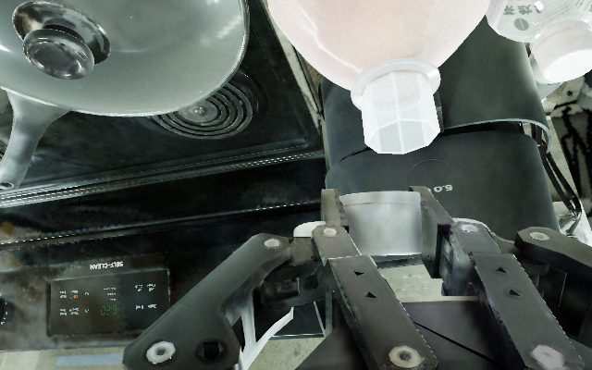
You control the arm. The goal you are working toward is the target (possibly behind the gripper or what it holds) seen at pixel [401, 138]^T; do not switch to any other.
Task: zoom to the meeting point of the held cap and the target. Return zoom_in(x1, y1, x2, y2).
zoom_in(300, 50, 530, 280)
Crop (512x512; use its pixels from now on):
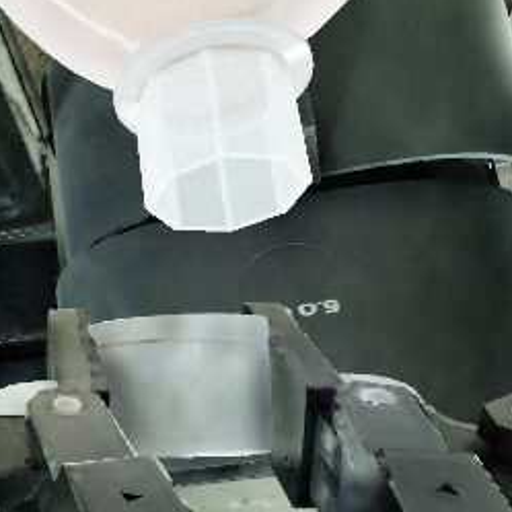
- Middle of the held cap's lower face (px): (174, 323)

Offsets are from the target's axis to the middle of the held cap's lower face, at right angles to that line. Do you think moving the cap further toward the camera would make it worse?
No

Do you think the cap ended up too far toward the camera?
No

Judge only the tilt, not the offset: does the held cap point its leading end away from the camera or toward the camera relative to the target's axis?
Toward

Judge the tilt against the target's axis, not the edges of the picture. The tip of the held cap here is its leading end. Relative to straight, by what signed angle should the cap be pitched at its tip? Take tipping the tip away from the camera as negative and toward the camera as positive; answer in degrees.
-14.3°
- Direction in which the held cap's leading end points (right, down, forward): [-0.03, -0.99, 0.16]

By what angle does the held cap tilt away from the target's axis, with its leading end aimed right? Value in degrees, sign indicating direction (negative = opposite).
3.8

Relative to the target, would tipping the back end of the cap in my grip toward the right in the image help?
Yes
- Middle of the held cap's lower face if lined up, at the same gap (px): (238, 272)
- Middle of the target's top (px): (226, 196)
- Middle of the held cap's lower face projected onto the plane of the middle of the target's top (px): (165, 253)
